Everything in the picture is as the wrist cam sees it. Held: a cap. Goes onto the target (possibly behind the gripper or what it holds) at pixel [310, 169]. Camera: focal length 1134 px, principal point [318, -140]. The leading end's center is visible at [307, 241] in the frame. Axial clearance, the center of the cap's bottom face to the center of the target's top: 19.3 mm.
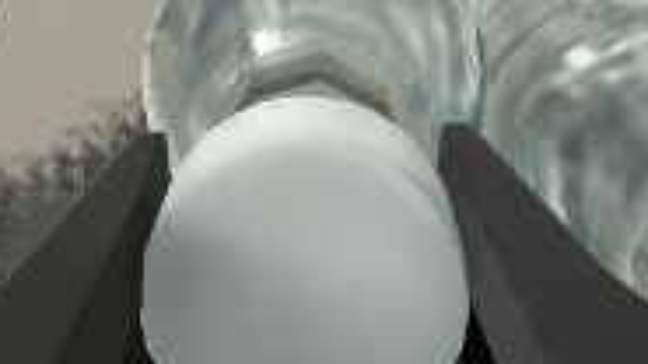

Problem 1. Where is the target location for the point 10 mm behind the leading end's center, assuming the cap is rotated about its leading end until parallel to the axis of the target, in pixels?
[304, 280]

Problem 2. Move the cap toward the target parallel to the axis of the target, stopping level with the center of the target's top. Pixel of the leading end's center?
[311, 182]

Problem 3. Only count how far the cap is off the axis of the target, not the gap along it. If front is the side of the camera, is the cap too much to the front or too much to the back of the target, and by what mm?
Too much to the back, 2 mm.

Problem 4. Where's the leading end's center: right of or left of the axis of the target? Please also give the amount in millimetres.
0 mm
